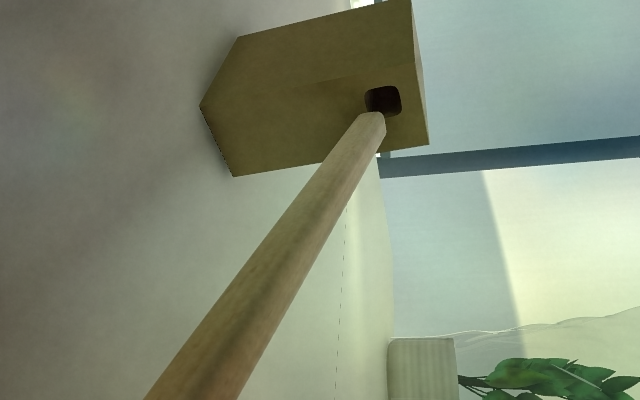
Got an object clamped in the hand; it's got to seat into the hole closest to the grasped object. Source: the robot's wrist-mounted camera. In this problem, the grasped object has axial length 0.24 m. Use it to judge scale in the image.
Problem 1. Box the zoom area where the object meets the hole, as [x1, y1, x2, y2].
[280, 40, 450, 210]
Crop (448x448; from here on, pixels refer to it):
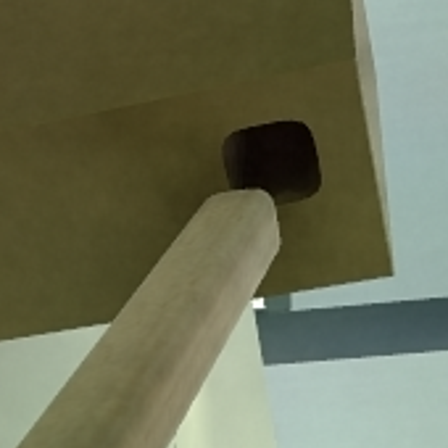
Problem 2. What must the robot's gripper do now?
Swing the object's back end 10° right and 14° farther from the camera, pivoting on its leading end. Shift the object 3 mm right and 5 mm closer to the camera. Then guide it straight in.
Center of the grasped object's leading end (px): [242, 223]
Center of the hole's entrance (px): [271, 165]
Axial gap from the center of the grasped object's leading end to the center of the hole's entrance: 4 mm
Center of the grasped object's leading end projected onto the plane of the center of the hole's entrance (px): [243, 205]
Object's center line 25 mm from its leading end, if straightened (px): [233, 372]
